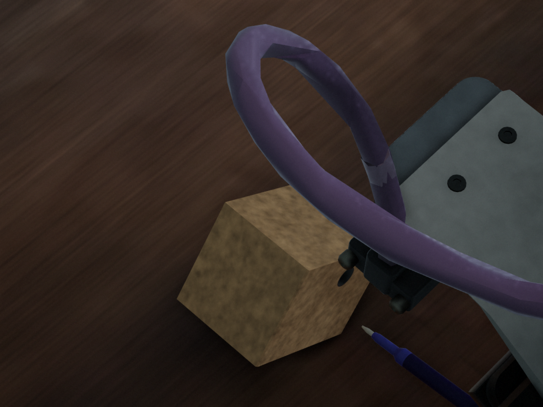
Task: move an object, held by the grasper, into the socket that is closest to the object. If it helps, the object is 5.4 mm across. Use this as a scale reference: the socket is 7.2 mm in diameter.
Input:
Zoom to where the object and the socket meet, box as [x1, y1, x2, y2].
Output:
[220, 200, 410, 390]
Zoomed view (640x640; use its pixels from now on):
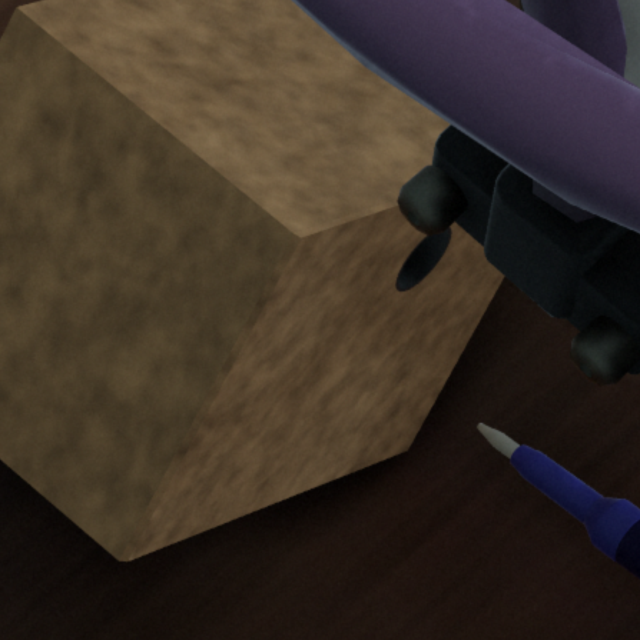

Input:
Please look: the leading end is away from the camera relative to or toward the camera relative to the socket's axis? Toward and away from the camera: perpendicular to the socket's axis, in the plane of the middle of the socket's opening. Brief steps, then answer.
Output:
Leading end at [479, 425], socket at [423, 258]
Gap along the axis ≈ 15.6 mm
Pushed straight in, it lands at [359, 328]
Its miss has a component of 5.6 px toward the camera
Scale that way ≈ 3.47 px/mm
Offset = 5.6 / 3.47 = 1.6 mm
So: toward

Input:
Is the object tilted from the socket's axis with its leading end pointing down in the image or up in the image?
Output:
down

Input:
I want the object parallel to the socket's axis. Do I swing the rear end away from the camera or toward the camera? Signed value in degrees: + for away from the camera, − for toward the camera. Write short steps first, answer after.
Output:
Leading end at [479, 425]
10 mm back along its center line: [556, 482]
If it were straight, that would be at [556, 489]
The difference has a component of 3.7 px toward the camera
At about 3.15 px/mm, that's 3.7 / 3.15 = 1.2 mm
Its rear end leans asin(1.2 / 10) = 7° that way, so its leading end points away from the camera
So: 7
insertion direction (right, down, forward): [-0.72, -0.58, 0.39]
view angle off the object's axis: 65°
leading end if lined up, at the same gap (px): [543, 355]
